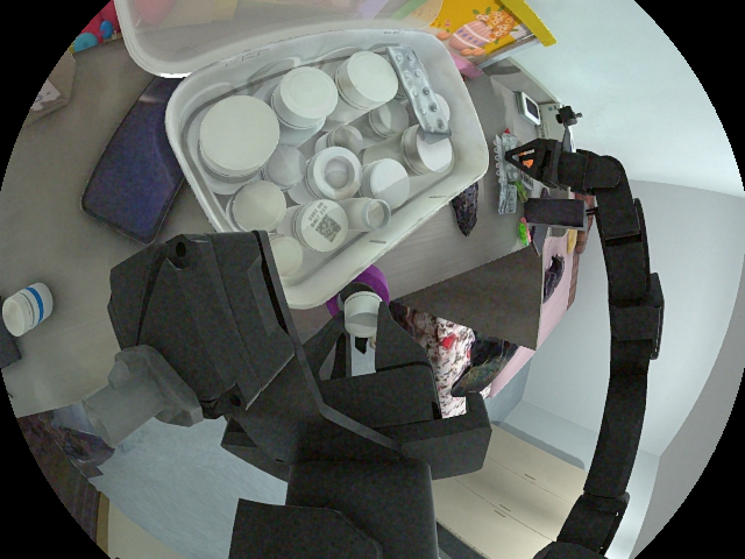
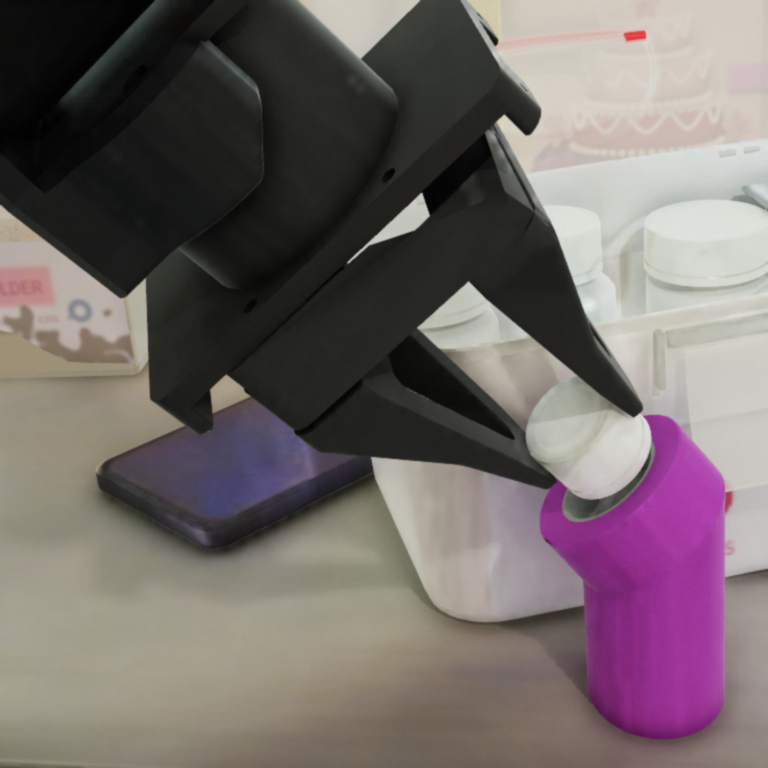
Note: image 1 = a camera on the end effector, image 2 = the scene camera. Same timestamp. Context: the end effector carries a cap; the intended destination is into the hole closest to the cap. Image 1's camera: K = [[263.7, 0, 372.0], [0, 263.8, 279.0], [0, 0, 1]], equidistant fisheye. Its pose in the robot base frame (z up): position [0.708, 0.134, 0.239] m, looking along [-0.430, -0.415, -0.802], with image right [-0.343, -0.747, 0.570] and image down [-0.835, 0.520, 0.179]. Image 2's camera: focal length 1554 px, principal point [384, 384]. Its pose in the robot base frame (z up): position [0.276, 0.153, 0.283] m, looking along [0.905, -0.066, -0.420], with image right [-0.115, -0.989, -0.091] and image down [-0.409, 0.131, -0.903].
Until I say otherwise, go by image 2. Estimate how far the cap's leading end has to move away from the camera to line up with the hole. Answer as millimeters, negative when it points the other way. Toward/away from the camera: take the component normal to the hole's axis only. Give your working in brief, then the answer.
Image 2: leading end at [606, 453], hole at [607, 478]
Image 1: leading end at [363, 305], hole at [357, 300]
Let g be the gap along the axis, d the offset away from image 2's camera, and s the offset to the right in image 2
s ≈ 4.0 mm
In image 2 it looks 4.8 mm out along the axis: 0.89 g + 0.46 d = 4.8
In image 1 it looks 2.8 mm out along the axis: 0.48 g - 0.74 d - 0.48 s = 2.8
Solving: g = 6.5 mm, d = -2.2 mm
Answer: 2.2
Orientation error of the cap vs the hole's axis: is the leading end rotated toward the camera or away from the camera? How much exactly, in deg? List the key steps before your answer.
Leading end at [606, 453]
10 mm back along its center line: [584, 434]
If it were straight, that would be at [582, 427]
The difference has a component of 4.9 px toward the camera
At about 1.72 px/mm, that's 4.9 / 1.72 = 2.8 mm
Its rear end leans asin(2.8 / 10) = 16° that way, so its leading end points away from the camera
Answer: 16° away
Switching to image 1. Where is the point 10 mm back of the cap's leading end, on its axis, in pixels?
[364, 316]
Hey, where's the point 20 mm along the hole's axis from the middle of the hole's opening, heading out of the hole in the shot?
[356, 315]
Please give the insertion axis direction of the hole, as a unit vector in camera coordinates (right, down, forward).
[-0.01, -0.40, 0.92]
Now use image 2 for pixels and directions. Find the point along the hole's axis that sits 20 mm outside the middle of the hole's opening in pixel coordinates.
[559, 425]
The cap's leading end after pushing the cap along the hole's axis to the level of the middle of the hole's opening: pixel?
[622, 470]
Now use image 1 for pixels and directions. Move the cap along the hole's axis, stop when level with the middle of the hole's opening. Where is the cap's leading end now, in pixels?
[363, 301]
